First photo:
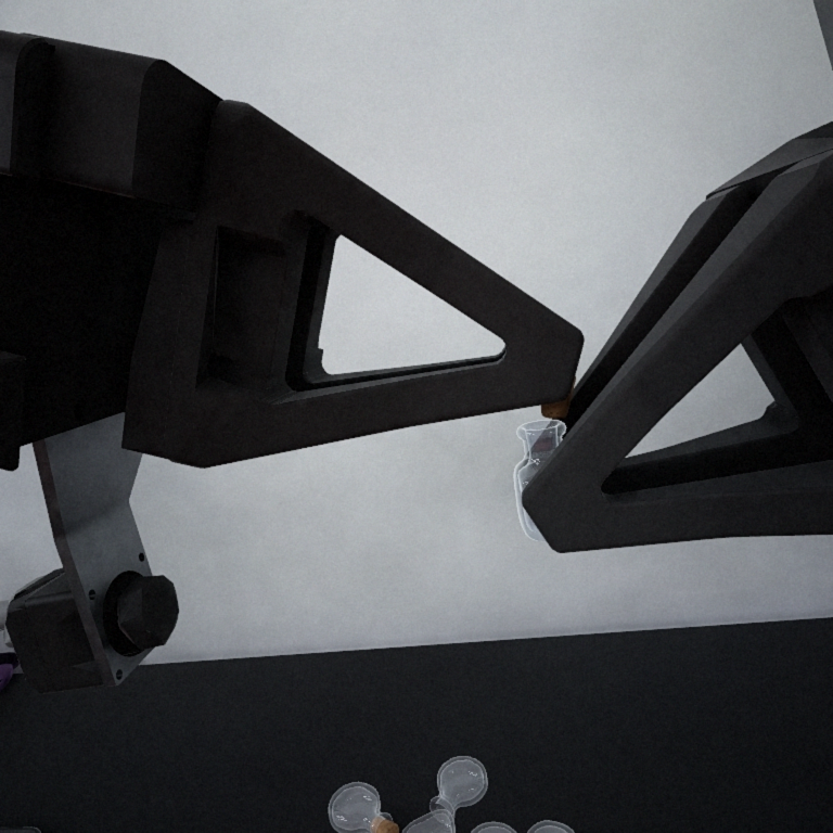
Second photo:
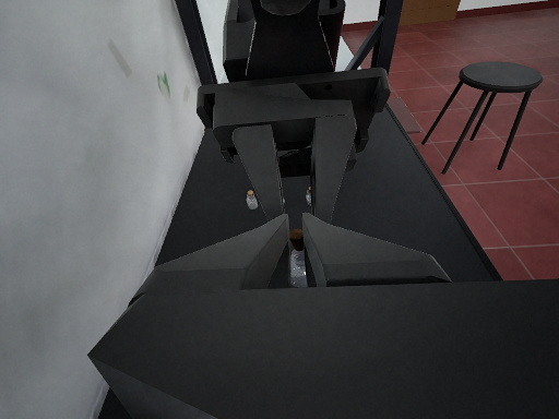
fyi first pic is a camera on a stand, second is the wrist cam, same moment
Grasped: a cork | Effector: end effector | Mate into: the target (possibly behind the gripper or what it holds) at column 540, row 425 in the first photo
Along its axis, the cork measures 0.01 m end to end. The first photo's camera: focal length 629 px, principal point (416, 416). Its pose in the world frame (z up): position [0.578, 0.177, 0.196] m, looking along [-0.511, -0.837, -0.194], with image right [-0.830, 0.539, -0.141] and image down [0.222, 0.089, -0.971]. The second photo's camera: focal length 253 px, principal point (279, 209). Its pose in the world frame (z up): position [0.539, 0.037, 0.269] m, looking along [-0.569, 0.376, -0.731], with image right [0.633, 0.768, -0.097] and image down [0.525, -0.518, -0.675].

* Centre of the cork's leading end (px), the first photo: (553, 418)
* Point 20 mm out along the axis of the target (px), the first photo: (530, 332)
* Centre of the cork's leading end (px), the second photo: (300, 248)
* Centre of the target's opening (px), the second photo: (301, 254)
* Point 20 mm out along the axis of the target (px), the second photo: (300, 228)
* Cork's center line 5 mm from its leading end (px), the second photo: (298, 241)
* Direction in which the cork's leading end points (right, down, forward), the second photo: [0.28, 0.76, 0.58]
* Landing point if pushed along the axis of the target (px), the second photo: (300, 249)
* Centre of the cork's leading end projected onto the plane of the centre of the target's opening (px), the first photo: (554, 423)
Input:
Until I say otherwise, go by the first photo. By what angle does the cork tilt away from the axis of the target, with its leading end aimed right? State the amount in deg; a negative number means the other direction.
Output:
-9
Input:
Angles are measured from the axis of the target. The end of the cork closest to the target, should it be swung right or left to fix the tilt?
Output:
It should be swung right.
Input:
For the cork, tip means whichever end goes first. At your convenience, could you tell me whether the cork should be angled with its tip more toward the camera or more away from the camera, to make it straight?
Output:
Away
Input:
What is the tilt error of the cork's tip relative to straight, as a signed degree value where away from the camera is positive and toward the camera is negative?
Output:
-11°
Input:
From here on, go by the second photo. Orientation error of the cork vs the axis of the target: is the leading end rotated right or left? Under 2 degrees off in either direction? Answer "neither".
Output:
Right
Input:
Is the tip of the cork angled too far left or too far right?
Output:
Too far right
